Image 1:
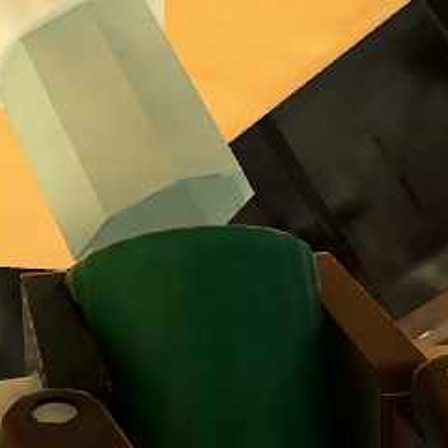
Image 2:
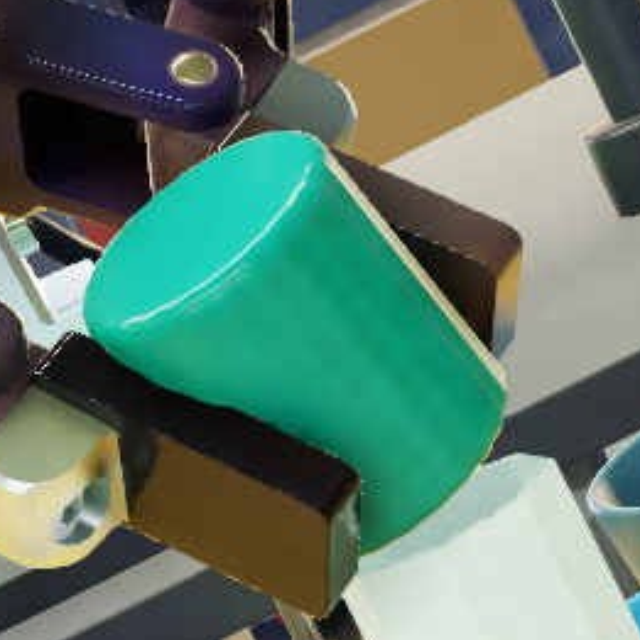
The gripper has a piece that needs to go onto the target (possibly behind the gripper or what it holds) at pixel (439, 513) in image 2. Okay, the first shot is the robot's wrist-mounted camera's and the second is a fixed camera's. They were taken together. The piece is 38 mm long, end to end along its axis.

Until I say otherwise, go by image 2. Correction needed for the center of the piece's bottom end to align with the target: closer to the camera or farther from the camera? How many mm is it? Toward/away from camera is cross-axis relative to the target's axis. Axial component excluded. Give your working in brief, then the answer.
Image 2: leading end at (389, 465), target at (439, 513)
Image 1: leading end at (187, 262), target at (166, 226)
Let g be the gap along the axis, d the offset away from image 2's camera, and s the offset to the right in image 2
s ≈ -2.7 mm
In image 2 it looks 7.6 mm out along the axis: 0.97 g + 0.23 d = 7.6
In image 1 it looks 0.3 mm across the axis (right is positive): 0.84 d + 0.55 s = 0.3
Solving: g = 7.3 mm, d = 2.1 mm
So: Closer, 2.1 mm
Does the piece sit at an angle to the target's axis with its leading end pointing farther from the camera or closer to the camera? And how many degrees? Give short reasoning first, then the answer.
If it were straight, the piece would be seen about 78° from end-on
It's seen about 62° from end-on
Its tail end leans 78 - 62 = 16° closer to the camera, so its leading end points farther from the camera
So: Farther, 16°
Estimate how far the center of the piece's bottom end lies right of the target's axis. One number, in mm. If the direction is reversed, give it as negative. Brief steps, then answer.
Leading end at (389, 465), target at (439, 513)
Gap along the axis ≈ 7.3 mm
Pushed straight on, it lands at (417, 519)
Its miss has a component of 23.2 px left
Scale that way ≈ 8.58 px/mm
Offset = 23.2 / 8.58 = 2.7 mm
So: -2.7
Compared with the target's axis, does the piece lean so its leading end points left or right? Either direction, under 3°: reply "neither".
Right
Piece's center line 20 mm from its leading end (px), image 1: (207, 409)
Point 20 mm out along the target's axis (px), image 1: (231, 351)
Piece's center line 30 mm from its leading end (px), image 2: (239, 279)
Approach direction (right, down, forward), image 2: [0.44, 0.87, 0.22]
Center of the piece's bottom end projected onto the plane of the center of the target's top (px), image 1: (164, 218)
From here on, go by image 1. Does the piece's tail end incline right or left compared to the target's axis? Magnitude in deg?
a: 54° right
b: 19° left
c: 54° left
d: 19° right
b
